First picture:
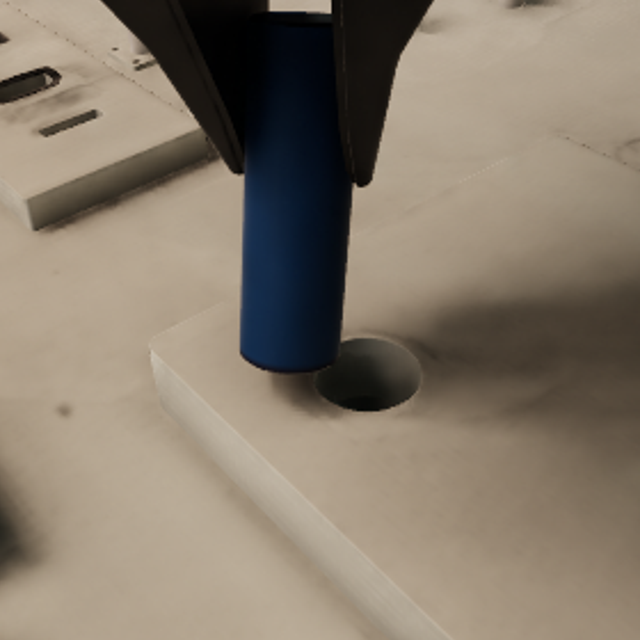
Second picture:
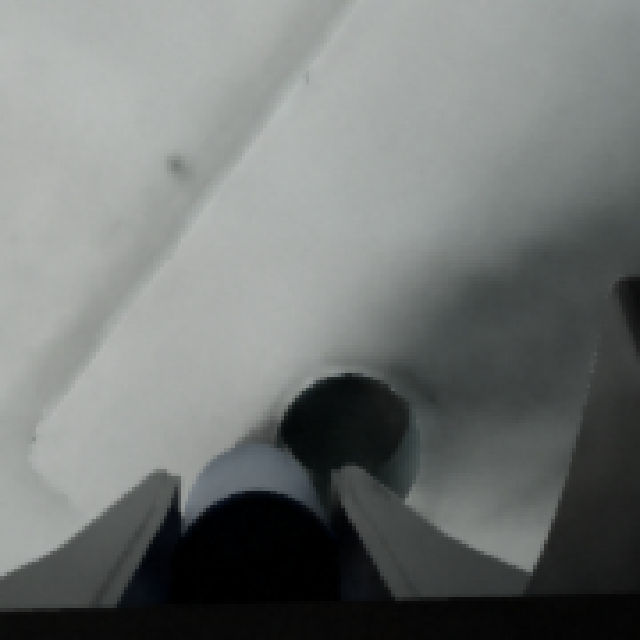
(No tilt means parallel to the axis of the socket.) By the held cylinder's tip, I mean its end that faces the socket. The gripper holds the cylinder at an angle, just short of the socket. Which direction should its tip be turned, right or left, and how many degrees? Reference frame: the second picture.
Right, 2 degrees
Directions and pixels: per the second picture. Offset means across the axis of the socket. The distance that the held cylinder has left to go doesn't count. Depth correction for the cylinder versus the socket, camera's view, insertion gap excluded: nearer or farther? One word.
nearer
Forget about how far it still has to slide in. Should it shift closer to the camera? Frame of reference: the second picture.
Yes
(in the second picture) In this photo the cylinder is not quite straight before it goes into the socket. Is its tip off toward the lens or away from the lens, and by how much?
Away from the lens, 17°
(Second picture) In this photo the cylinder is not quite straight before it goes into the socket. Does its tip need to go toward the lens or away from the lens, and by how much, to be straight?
Toward the lens, 17°
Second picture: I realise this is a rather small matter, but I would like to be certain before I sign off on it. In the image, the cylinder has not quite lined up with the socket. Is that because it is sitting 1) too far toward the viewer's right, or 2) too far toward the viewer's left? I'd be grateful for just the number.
2
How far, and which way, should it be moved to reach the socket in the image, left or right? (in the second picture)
11.5 mm right
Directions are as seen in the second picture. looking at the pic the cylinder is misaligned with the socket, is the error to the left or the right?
to the left
